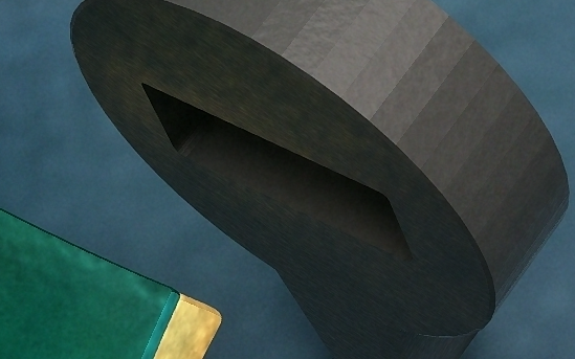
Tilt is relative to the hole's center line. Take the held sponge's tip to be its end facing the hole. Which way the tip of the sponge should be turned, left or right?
It should be turned to the right.
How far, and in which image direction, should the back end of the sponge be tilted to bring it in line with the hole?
11° to the left
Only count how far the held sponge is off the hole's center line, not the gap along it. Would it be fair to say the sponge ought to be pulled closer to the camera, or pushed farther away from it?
pulled
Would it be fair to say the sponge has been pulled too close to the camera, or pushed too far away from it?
pushed
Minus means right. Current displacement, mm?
23.6 mm
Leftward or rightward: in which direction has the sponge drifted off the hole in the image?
Leftward
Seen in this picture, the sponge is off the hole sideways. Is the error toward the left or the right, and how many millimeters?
Toward the left, 23.6 mm
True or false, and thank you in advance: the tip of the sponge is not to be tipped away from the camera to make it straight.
False
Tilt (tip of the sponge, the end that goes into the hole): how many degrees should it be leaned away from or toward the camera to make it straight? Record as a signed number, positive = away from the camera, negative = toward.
15°
